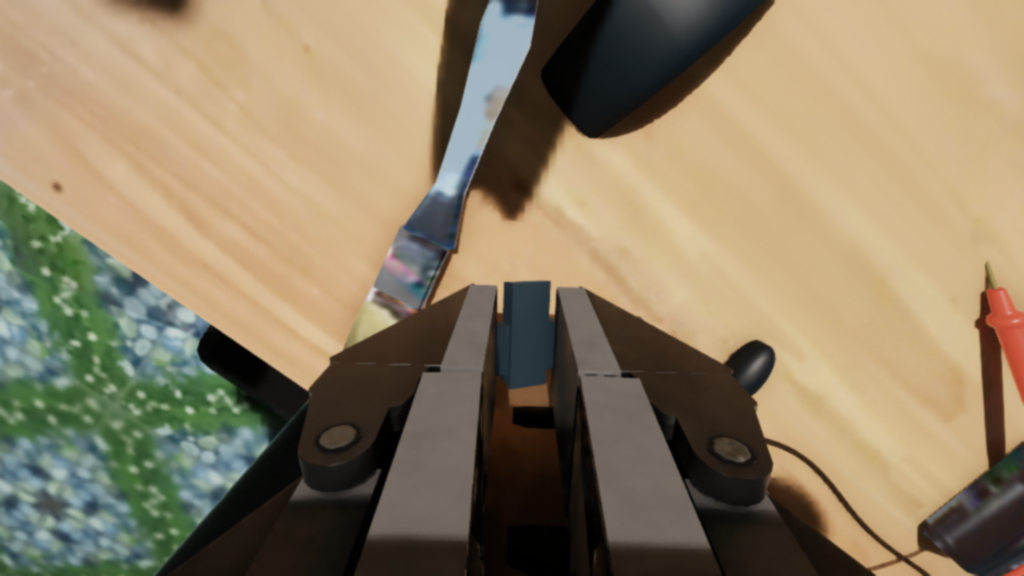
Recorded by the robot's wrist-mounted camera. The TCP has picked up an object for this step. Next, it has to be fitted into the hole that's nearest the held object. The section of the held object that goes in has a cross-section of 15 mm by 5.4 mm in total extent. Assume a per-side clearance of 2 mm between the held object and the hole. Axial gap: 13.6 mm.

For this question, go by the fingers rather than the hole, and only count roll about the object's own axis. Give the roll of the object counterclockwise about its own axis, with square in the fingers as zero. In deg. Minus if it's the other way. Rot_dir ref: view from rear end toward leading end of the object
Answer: 24

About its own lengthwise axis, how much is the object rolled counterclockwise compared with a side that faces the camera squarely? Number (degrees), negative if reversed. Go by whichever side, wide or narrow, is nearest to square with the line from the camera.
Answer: 26

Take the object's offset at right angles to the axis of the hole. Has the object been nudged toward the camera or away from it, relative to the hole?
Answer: Toward it

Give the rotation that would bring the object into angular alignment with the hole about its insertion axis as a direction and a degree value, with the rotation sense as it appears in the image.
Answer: clockwise 25 deg

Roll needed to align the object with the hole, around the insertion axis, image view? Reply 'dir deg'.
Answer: cw 25

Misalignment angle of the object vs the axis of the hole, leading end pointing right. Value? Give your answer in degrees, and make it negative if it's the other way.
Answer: 0

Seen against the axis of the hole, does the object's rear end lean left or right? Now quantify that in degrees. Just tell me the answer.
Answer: 0 degrees

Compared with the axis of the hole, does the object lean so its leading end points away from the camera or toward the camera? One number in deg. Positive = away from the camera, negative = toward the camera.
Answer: -7

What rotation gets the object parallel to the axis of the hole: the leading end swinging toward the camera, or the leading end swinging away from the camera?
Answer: Away

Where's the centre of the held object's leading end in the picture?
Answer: x=523, y=382

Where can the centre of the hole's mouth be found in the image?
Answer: x=549, y=417

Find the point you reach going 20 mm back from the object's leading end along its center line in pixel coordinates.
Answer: x=525, y=297

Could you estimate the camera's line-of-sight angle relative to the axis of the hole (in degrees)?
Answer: 55 degrees

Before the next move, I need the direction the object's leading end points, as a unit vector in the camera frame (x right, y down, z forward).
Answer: [-0.02, 0.98, 0.18]

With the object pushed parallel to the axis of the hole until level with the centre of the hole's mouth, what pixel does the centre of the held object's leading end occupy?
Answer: x=522, y=432

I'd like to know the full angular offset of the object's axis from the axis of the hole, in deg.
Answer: 7 degrees
